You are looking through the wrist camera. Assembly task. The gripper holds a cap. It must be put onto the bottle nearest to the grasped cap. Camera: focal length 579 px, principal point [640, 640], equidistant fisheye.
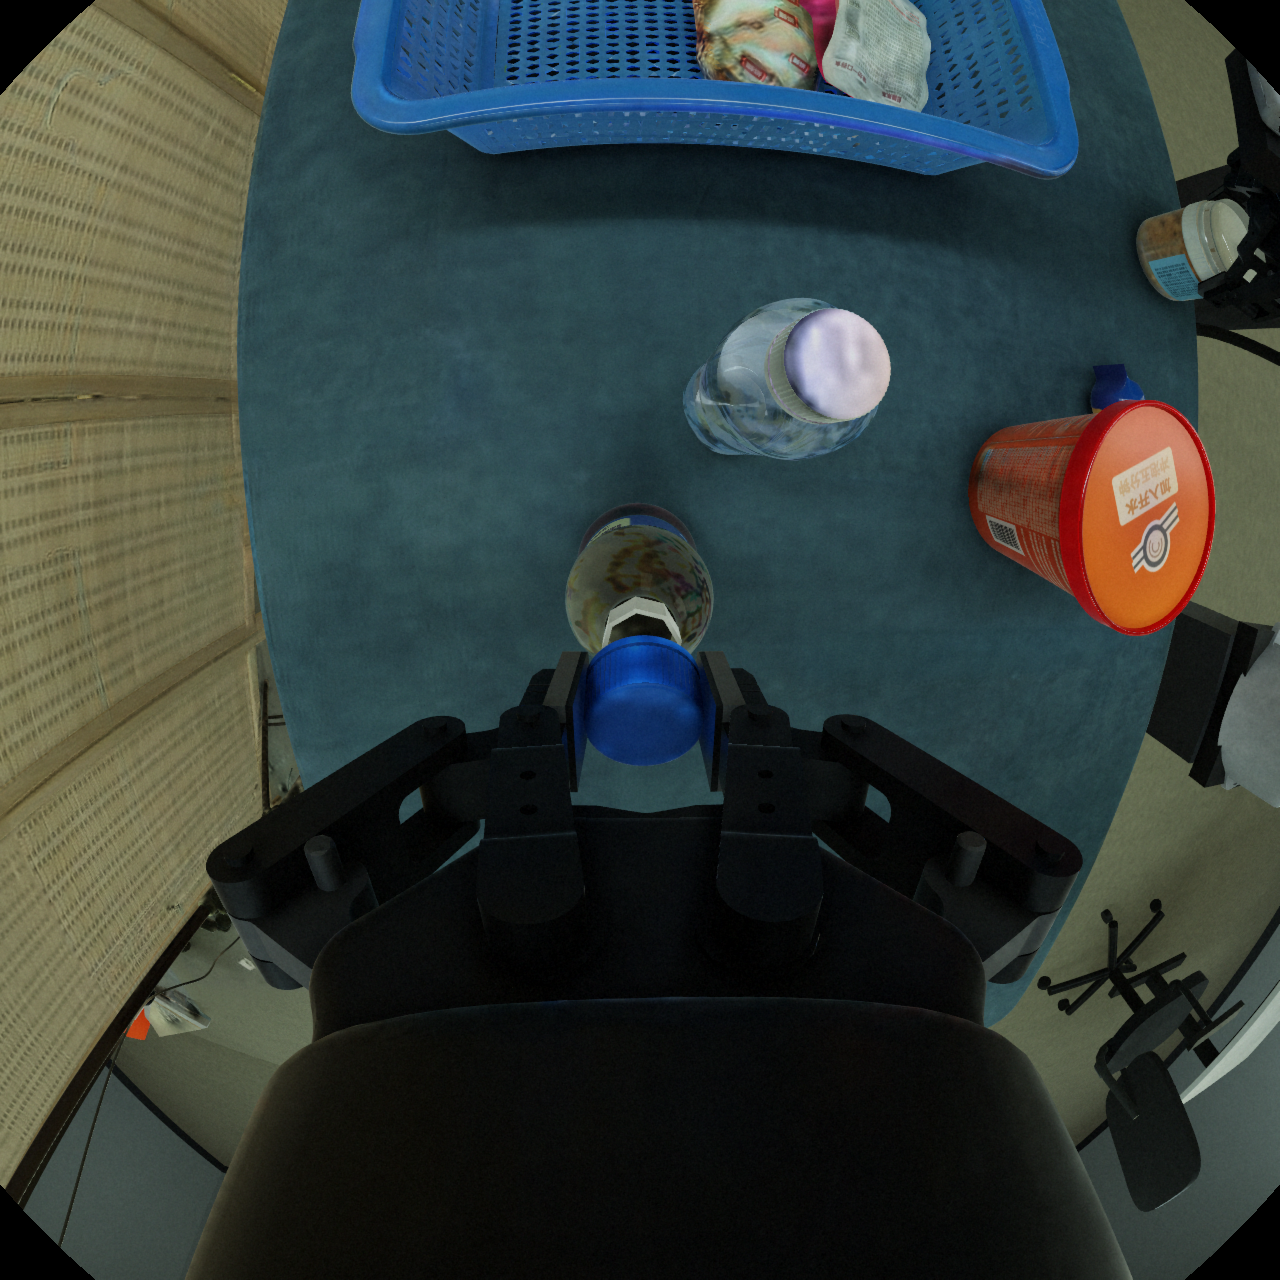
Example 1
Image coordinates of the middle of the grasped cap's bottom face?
[642, 681]

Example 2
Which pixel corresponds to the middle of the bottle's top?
[641, 647]

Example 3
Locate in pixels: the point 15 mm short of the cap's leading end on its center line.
[644, 720]

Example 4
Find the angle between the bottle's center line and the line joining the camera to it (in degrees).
20°

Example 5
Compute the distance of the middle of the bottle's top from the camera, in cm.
18.0 cm

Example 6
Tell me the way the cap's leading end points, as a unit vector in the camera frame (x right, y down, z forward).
[-0.02, -0.59, 0.81]

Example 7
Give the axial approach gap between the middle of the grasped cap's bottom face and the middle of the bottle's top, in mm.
27 mm

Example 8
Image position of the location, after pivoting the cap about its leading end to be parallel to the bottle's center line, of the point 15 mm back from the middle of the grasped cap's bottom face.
[643, 705]

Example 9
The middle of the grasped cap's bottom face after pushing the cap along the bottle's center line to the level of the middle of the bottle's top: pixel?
[641, 647]

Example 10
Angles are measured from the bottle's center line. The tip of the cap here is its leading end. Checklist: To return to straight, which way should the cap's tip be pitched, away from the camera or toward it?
The tip should be pitched 17° away from the camera.

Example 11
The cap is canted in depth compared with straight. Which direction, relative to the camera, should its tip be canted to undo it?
Away from the camera

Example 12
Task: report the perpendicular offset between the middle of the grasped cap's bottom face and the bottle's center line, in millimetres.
0 mm
